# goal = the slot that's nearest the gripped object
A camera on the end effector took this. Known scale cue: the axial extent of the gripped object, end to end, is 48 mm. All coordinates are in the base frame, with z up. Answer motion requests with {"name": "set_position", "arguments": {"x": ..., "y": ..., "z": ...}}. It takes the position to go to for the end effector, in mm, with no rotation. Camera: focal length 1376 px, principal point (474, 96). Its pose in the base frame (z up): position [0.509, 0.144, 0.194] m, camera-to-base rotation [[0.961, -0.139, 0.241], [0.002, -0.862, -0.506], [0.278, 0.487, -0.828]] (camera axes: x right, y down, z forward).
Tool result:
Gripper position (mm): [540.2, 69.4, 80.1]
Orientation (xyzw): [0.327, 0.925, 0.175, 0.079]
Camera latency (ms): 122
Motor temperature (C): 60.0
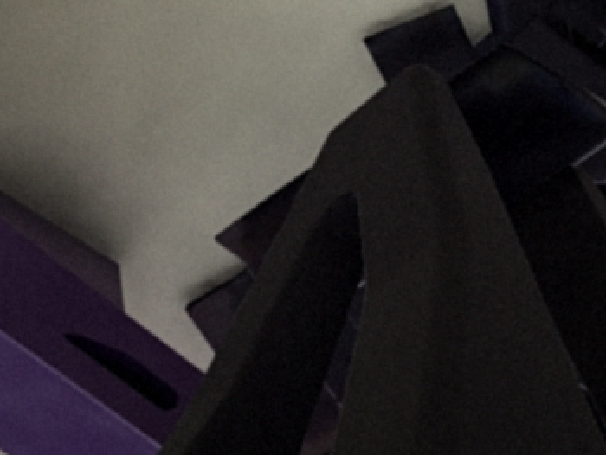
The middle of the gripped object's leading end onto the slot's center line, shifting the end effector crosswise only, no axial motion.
{"name": "set_position", "arguments": {"x": 542.0, "y": 69.0, "z": 77.9}}
